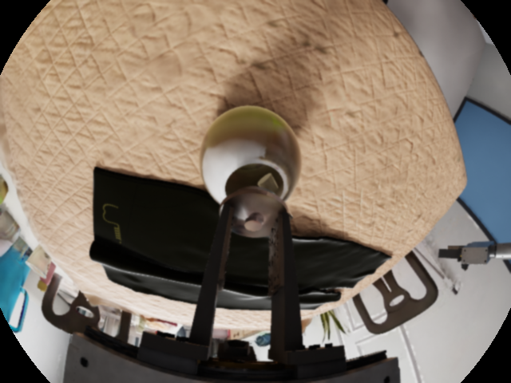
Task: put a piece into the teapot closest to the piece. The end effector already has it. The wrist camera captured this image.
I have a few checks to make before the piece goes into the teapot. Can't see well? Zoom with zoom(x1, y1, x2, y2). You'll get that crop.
zoom(200, 160, 320, 280)
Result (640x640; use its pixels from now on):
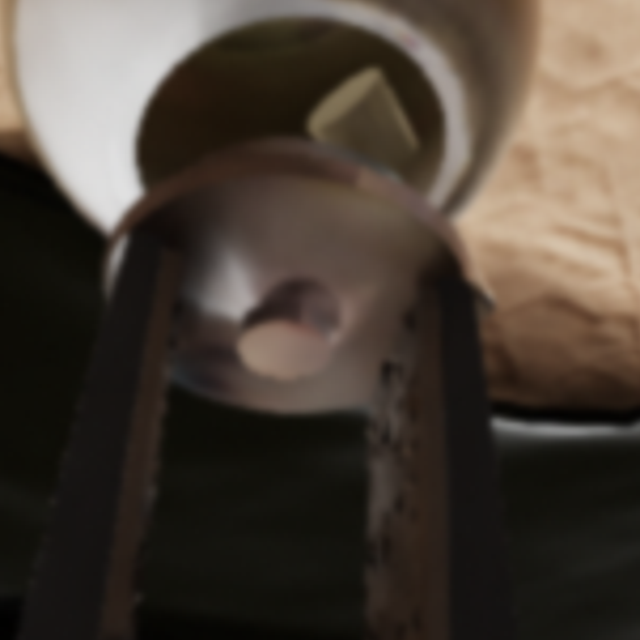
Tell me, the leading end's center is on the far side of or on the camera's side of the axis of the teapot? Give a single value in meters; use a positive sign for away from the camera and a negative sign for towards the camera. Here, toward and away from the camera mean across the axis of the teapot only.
+0.010
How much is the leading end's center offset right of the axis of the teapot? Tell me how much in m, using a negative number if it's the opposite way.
-0.002
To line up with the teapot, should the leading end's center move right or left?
Right
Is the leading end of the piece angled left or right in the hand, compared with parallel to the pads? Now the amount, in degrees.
0 degrees
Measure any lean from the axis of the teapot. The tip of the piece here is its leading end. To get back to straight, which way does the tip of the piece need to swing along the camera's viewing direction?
Away from the camera
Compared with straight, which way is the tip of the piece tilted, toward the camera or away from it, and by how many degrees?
Toward the camera, 4°
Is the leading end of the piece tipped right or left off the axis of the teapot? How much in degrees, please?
8 degrees right
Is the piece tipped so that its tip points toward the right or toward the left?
Its tip points toward the right.
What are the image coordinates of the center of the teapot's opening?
(292, 155)
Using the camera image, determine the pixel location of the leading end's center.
(291, 242)
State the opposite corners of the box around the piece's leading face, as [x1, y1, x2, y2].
[155, 137, 428, 328]
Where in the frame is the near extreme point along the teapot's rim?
(273, 17)
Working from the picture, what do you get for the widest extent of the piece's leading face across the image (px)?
273
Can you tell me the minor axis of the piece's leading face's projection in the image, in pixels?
189
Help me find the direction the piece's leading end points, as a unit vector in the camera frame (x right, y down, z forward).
[0.04, -0.67, 0.74]
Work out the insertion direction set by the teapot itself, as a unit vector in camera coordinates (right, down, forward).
[-0.09, -0.61, 0.79]
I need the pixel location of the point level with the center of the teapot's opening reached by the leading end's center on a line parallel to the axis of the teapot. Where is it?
(287, 219)
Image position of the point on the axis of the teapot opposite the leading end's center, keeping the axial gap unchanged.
(295, 177)
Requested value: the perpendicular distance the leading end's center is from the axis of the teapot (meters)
0.010
